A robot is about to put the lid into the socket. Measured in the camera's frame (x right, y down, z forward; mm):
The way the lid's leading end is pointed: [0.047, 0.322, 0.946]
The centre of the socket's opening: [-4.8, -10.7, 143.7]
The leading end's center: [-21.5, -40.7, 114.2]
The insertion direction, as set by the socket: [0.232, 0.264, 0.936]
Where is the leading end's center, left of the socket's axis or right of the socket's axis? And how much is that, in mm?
Left, 7.8 mm
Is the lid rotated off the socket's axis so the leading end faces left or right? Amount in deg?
Left, 11°
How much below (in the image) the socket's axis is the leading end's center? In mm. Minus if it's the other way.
-20.9
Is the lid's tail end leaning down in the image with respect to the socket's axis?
No
